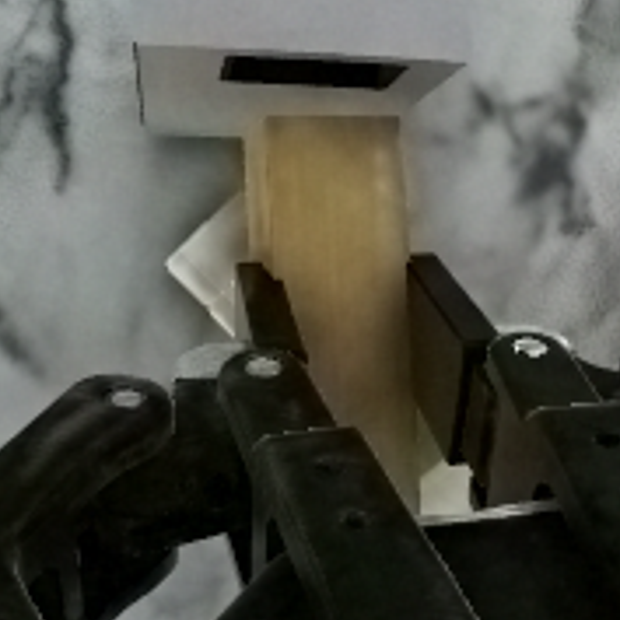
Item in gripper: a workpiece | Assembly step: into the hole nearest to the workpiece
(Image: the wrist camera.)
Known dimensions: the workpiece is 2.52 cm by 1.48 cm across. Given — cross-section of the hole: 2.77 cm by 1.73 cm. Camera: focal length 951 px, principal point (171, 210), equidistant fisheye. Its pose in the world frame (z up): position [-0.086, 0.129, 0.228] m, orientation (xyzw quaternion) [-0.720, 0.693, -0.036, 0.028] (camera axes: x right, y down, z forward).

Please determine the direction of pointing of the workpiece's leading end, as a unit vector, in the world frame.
[1.00, 0.08, -0.02]
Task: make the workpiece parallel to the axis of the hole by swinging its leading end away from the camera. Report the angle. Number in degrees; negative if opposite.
-0.3
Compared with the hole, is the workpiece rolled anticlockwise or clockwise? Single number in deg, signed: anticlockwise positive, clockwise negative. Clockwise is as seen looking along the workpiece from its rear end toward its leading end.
-10.4
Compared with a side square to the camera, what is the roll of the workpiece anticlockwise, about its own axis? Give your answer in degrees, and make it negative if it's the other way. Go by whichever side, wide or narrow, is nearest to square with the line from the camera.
-20.6
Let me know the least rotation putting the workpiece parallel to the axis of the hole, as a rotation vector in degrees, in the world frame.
[0, -1, -5]
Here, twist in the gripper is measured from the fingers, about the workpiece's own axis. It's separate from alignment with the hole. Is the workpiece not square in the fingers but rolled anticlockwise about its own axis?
No
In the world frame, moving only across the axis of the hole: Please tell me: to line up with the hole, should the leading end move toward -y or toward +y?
+y
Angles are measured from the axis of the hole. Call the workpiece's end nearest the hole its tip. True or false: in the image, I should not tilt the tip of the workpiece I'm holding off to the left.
True
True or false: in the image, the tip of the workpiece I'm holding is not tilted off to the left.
False
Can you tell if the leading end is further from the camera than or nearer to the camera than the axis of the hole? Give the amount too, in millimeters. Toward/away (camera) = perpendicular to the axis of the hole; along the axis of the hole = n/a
Unclear from this view: probably between 1.0 mm nearer and 11.0 mm further. A closer look or another angle would help.
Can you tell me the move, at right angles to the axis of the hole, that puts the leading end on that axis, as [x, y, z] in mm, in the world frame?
[0.0, 3.0, 7.3]
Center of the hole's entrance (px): (310, 73)
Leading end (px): (320, 123)
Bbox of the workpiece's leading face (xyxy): [241, 114, 401, 131]
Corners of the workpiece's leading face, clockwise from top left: (241, 131), (264, 114), (401, 115), (369, 131)
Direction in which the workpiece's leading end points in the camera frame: [-0.04, -0.99, 0.11]
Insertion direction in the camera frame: [0.04, -1.00, 0.09]
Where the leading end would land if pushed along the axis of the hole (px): (320, 83)
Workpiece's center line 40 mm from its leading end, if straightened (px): (314, 348)
